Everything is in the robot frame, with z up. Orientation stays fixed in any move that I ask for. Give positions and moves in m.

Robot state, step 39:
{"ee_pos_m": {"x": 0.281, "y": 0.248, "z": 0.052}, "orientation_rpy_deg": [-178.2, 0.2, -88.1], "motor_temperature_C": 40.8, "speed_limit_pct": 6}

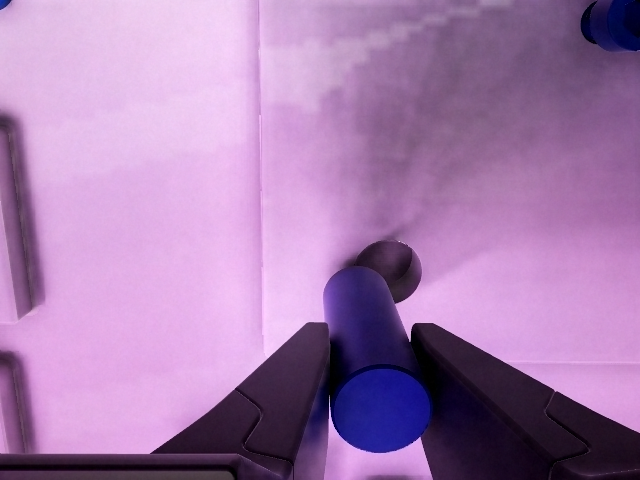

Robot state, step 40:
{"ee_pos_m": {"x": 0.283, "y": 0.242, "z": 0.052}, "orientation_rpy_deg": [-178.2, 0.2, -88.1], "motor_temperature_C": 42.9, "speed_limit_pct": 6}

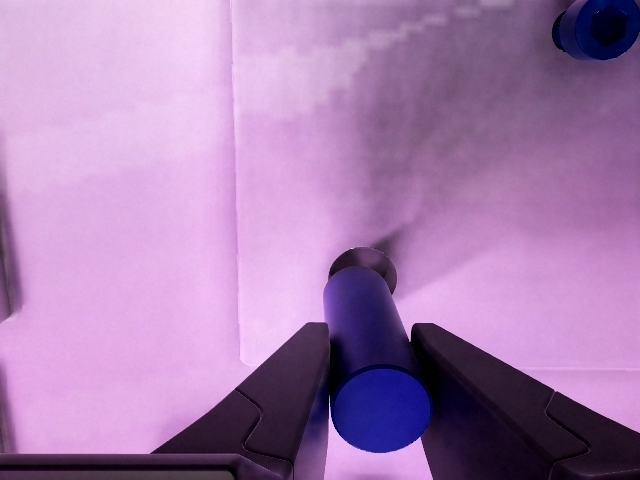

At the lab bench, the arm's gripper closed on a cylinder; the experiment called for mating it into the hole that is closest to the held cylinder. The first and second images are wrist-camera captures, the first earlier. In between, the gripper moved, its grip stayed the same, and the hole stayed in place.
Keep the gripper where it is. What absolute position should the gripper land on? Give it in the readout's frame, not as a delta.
{"x": 0.283, "y": 0.242, "z": 0.052}
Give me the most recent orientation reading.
[-178.2, 0.2, -88.1]
